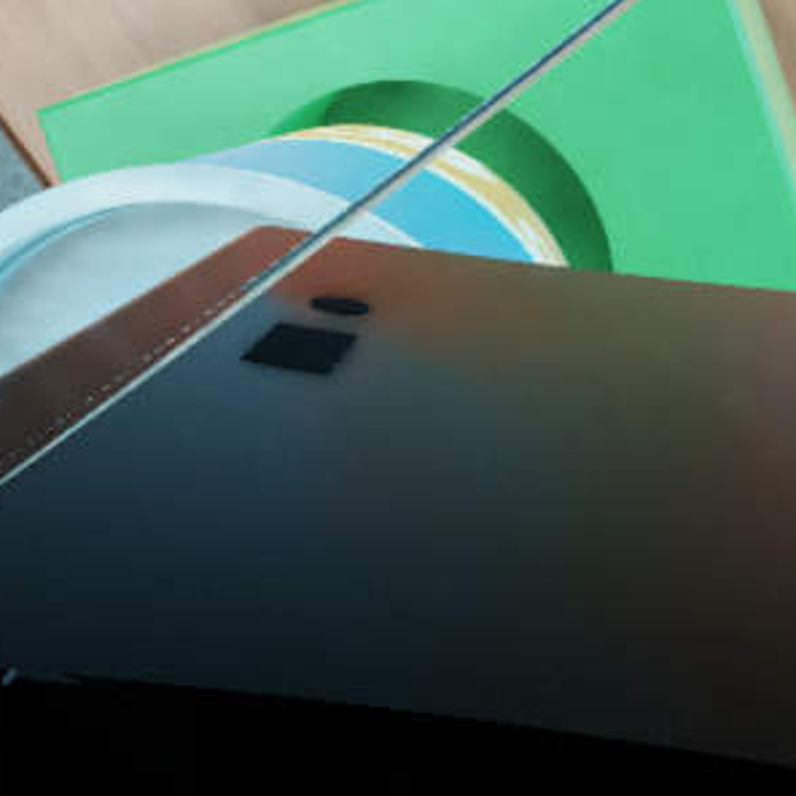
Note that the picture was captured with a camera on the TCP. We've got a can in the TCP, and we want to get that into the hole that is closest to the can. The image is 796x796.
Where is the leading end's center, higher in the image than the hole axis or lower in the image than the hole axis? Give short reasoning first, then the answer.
Leading end at [356, 350], hole at [410, 279]
Gap along the axis ≈ 27.9 mm
Pushed straight in, it lands at [410, 285]
Its miss has a component of 5.9 px down in the image
Scale that way ≈ 5.85 px/mm
Offset = 5.9 / 5.85 = 1.0 mm
Answer: lower
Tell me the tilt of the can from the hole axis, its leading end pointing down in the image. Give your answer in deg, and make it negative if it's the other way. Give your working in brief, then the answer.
Leading end at [356, 350]
10 mm back along its center line: [343, 367]
If it were straight, that would be at [333, 378]
The difference has a component of 12.0 px up in the image
At about 6.76 px/mm, that's 12.0 / 6.76 = 1.8 mm
Its tail end leans asin(1.8 / 10) = 10° that way, so its leading end points down in the image
Answer: 10
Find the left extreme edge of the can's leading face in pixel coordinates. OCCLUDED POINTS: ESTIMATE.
[139, 329]
